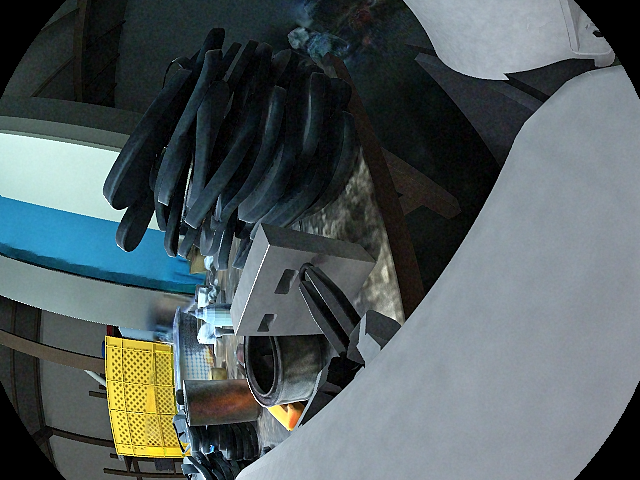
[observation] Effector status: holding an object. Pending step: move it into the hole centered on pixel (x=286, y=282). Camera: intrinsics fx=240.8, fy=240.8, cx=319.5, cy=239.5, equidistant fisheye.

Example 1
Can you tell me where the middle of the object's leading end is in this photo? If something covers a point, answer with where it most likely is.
[301, 266]
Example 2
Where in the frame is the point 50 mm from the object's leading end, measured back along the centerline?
[343, 327]
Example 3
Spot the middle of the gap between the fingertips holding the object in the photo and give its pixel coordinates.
[357, 347]
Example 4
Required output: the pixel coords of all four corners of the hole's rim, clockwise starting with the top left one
[285, 268], [299, 270], [287, 294], [273, 293]
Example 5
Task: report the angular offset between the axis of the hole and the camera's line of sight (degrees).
46°
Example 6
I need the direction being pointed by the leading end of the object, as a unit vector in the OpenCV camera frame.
[-0.46, -0.53, 0.72]
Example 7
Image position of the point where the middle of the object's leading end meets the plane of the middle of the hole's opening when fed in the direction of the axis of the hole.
[300, 265]
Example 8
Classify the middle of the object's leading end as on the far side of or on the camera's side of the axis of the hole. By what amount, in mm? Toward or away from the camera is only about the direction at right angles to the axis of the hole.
camera's side, 8 mm
